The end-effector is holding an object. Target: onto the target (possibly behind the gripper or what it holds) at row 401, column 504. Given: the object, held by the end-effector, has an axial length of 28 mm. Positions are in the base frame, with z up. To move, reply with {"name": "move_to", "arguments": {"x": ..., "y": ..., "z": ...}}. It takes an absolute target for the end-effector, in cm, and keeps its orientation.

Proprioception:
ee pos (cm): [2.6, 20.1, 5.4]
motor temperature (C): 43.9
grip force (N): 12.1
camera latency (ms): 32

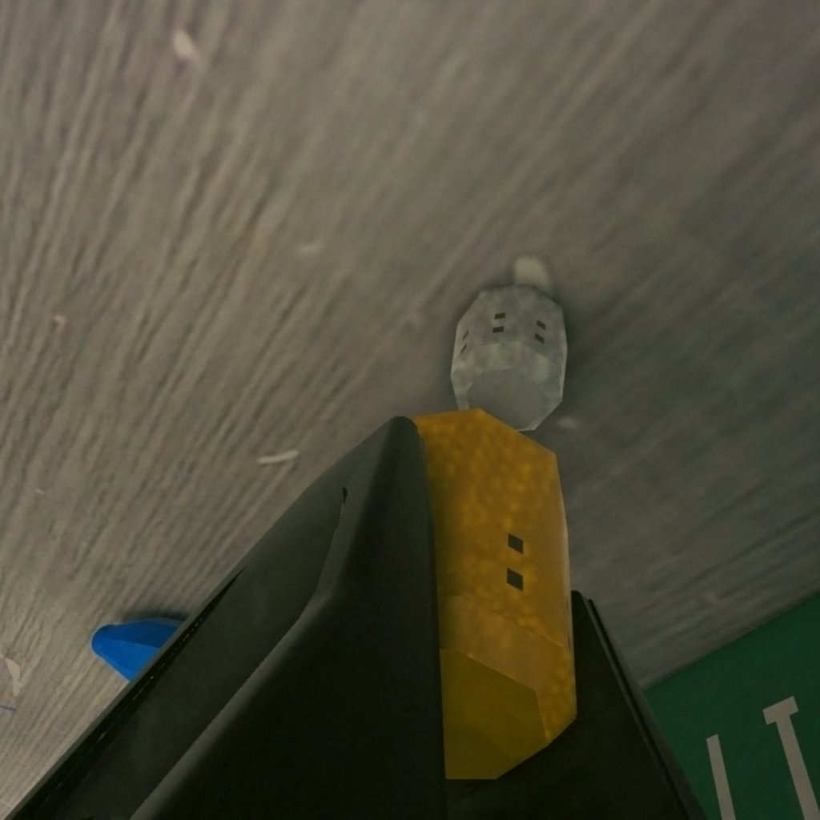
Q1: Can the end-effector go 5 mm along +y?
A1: {"name": "move_to", "arguments": {"x": 2.6, "y": 20.6, "z": 5.4}}
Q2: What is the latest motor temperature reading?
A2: 43.9 C
